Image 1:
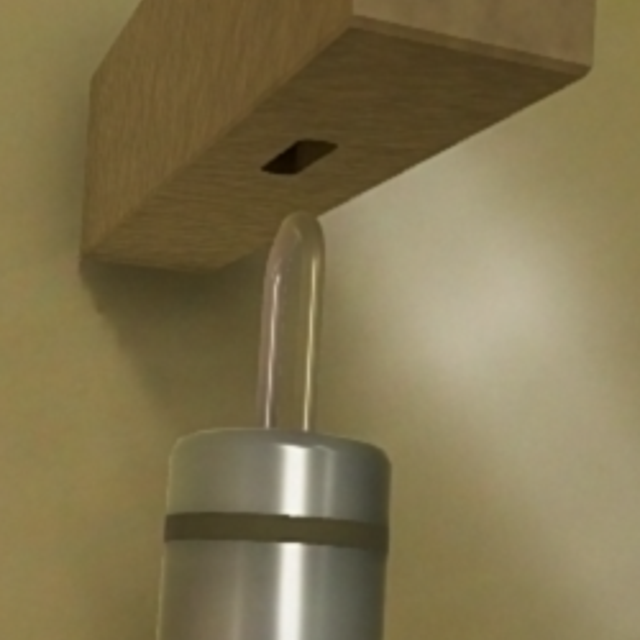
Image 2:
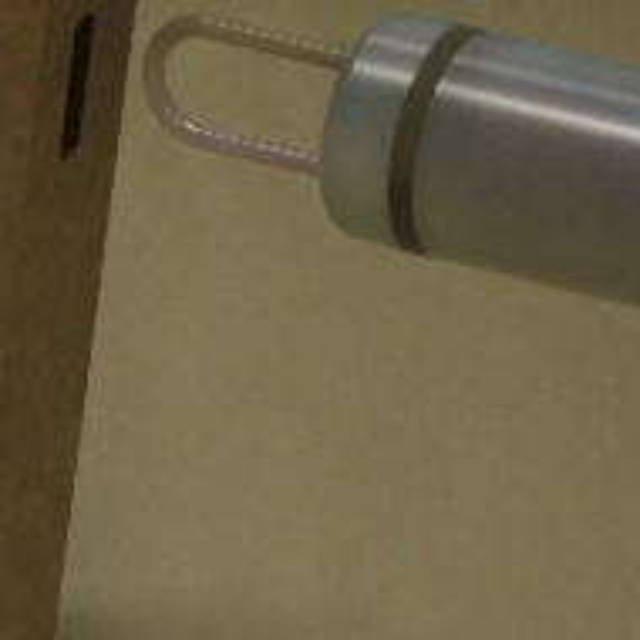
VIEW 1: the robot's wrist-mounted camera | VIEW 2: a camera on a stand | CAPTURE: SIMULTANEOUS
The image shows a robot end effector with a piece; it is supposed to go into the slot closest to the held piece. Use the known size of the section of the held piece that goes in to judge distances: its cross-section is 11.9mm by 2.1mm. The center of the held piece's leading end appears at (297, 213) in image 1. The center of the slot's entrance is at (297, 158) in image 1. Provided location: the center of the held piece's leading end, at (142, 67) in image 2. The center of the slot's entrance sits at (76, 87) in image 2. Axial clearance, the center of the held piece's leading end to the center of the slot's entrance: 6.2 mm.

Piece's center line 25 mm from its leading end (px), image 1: (279, 493)
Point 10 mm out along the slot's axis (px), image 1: (291, 265)
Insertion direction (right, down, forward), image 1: [0.05, -1.00, 0.04]
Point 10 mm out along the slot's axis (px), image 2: (183, 121)
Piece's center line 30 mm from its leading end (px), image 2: (467, 146)
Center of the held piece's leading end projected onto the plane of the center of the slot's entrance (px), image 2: (76, 46)
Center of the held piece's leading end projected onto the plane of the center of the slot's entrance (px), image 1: (301, 145)

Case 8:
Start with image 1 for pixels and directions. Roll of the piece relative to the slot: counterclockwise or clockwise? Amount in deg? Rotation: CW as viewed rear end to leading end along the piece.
Clockwise, 1 deg

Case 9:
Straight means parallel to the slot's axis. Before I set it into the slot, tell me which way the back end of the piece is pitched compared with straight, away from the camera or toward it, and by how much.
Toward the camera by 6°

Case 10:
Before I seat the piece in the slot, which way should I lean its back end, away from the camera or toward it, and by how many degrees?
Away from the camera, by 6 degrees.

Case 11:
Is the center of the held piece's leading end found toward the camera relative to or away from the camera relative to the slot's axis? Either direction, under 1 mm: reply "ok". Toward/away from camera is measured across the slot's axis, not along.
Toward

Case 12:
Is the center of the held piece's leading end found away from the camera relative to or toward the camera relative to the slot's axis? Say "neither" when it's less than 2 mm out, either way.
Toward

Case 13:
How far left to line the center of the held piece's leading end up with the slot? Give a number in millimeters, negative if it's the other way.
0.3

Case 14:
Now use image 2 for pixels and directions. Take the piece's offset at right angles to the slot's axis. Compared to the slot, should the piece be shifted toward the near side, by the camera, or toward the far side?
Toward the far side, 3.0 mm.

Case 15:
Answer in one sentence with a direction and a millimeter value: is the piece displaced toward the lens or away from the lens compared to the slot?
It is displaced 3.0 mm toward the lens.
